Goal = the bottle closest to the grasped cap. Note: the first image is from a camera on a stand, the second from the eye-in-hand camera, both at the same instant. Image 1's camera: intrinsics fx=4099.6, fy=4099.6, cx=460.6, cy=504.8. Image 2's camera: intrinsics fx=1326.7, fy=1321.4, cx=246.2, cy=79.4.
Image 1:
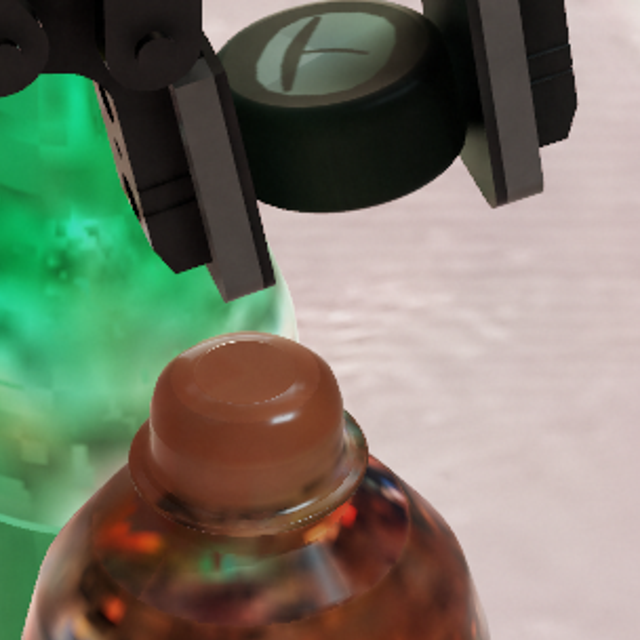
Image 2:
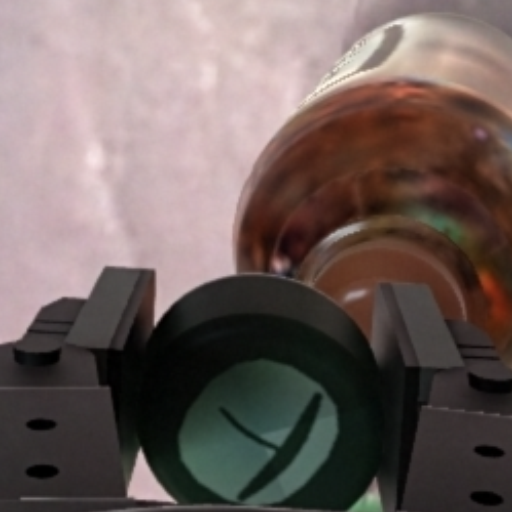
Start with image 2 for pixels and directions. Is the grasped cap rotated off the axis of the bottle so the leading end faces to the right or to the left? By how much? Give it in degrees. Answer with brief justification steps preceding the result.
Leading end at [260, 373]
10 mm back along its center line: [258, 410]
If it were straight, that would be at [246, 403]
The difference has a component of 13.3 px to the right
At about 8.08 px/mm, that's 13.3 / 8.08 = 1.6 mm
Its back end leans asin(1.6 / 10) = 9° that way, so its leading end points to the left
Answer: Left, 9°
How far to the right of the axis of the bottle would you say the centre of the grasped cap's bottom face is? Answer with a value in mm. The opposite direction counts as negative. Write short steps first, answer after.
Leading end at [260, 373], bottle at [379, 340]
Gap along the axis ≈ 36.4 mm
Pushed straight on, it lands at [298, 290]
Its miss has a component of 92.7 px to the left
Scale that way ≈ 6.39 px/mm
Offset = 92.7 / 6.39 = 14.5 mm
Answer: -14.5
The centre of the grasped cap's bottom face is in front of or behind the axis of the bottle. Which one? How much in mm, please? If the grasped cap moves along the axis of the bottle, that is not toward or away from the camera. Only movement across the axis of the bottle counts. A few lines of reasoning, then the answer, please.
Image 2: leading end at [260, 373], bottle at [379, 340]
Image 1: leading end at [350, 155], bottle at [245, 372]
Let g be the gap along the axis, d the offset away from image 2's camera, and s the offset to the right in image 2
s ≈ -14.5 mm
In image 2 it looks 8.2 mm out along the axis: 0.34 g + 0.93 d + 0.09 s = 8.2
In image 1 it looks 27.1 mm out along the axis: 0.79 g + 0.61 d - 0.02 s = 27.1
Solving: g = 36.3 mm, d = -3.0 mm
Answer: In front, 3.0 mm
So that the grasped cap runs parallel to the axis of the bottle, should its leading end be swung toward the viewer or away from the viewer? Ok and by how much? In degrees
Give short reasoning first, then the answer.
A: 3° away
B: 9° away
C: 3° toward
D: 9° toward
Leading end at [260, 373]
10 mm back along its center line: [258, 410]
If it were straight, that would be at [246, 403]
The difference has a component of 3.8 px away from the viewer
At about 7.51 px/mm, that's 3.8 / 7.51 = 0.5 mm
Its back end leans asin(0.5 / 10) = 3° that way, so its leading end points toward the viewer
Answer: A
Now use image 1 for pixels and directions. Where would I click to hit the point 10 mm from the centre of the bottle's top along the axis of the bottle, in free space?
[242, 312]
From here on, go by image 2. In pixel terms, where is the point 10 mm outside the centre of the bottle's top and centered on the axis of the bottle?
[374, 362]
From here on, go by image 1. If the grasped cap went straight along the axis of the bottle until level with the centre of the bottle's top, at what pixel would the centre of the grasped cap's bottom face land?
[354, 380]
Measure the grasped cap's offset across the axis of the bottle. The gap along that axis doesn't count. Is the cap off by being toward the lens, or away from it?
Toward the lens, 2.5 mm.
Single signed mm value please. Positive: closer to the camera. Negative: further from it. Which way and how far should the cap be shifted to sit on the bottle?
-2.5
